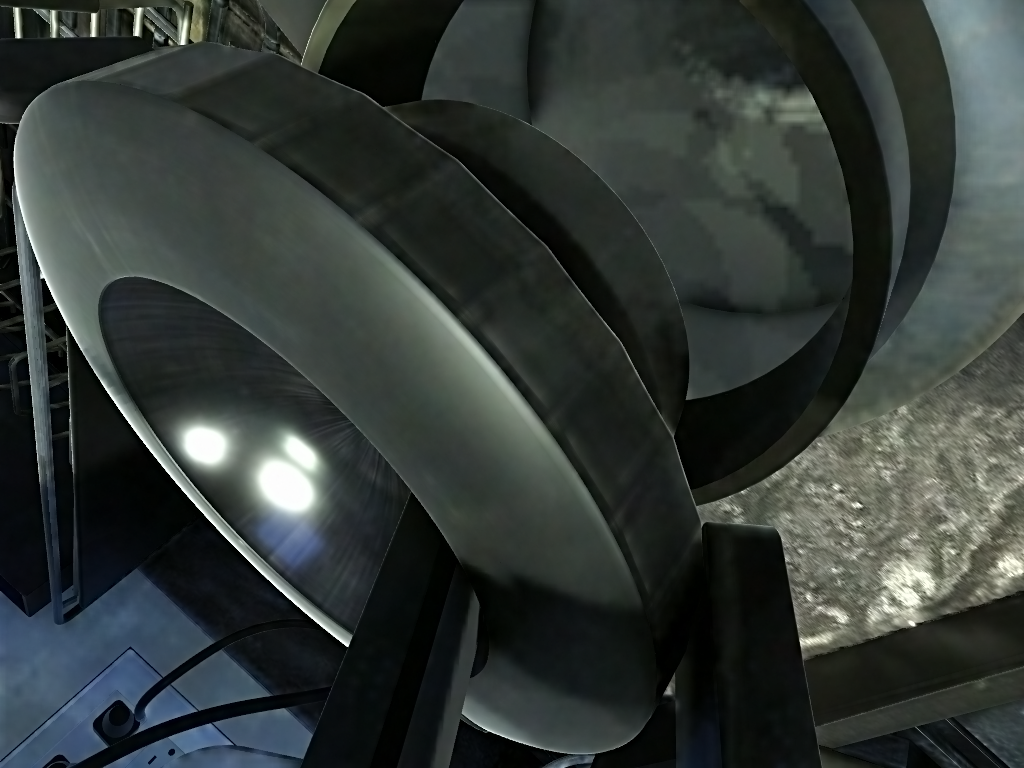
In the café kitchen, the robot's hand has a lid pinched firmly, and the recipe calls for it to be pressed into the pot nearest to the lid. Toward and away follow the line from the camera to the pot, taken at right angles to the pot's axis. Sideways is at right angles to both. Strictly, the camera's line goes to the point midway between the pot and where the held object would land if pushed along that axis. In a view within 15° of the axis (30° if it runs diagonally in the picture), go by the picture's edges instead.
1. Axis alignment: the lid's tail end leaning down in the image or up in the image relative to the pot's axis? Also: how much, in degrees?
0.9° down
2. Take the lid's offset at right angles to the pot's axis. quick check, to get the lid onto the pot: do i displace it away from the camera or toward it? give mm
toward the camera, 4.0 mm
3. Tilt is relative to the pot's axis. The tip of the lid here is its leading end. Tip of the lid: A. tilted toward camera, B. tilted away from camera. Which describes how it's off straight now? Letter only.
A
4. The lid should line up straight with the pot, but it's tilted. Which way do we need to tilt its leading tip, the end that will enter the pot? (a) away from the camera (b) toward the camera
a
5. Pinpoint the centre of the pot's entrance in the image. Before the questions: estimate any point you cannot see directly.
[529, 270]
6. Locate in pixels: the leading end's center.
[492, 314]
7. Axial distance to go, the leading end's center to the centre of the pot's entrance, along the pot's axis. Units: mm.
9.0 mm
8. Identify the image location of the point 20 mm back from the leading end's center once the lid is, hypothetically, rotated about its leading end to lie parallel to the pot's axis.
[416, 380]
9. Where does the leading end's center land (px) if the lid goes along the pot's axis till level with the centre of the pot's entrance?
[520, 290]
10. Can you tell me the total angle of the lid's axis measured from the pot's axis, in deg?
9.4
